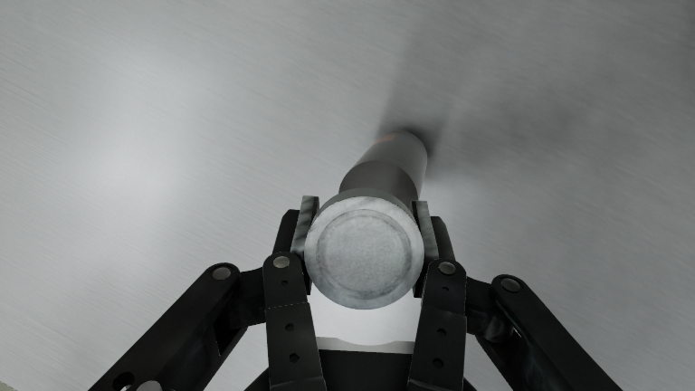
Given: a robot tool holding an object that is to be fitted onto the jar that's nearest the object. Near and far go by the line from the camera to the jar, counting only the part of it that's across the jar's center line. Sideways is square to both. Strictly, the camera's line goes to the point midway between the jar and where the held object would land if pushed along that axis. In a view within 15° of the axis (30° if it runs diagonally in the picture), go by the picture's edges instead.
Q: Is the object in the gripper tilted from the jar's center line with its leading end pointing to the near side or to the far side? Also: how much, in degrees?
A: 9° to the far side
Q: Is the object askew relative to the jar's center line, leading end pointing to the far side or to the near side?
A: far side
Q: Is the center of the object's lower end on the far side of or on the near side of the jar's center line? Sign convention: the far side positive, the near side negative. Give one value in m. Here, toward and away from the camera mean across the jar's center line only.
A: -0.005
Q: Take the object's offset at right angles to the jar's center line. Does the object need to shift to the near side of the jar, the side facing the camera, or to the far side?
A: far
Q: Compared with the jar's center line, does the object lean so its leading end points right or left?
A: left
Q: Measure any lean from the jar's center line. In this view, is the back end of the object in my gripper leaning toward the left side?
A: No
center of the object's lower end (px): (363, 241)
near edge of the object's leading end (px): (386, 192)
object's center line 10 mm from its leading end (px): (363, 252)
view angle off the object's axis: 21°
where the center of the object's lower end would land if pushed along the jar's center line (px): (386, 193)
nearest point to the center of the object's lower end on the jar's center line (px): (352, 249)
